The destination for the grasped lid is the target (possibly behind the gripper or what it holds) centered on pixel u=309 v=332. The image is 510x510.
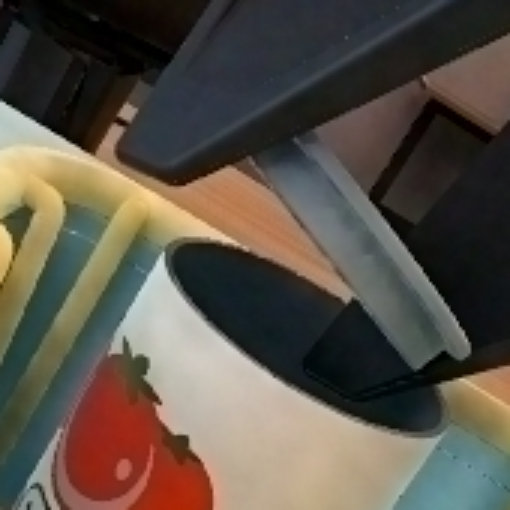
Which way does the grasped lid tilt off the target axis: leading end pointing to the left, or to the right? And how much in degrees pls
20° left

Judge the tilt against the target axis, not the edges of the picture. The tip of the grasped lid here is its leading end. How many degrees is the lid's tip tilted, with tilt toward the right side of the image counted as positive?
-20°

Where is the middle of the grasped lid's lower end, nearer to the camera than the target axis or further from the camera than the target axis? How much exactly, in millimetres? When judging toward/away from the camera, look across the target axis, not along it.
4.2 mm nearer

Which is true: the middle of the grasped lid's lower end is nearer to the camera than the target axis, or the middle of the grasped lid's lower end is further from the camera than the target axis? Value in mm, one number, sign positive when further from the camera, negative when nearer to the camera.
-4.2

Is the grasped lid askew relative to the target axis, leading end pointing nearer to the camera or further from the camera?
nearer

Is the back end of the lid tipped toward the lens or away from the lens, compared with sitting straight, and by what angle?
Away from the lens, 14°

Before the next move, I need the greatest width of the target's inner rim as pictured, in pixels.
316

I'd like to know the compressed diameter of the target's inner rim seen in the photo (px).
93

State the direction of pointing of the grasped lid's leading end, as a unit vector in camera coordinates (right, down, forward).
[-0.79, 0.61, 0.00]

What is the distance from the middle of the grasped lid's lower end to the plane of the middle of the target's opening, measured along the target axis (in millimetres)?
11.7

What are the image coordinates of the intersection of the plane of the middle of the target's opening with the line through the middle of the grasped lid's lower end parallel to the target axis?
(267, 317)
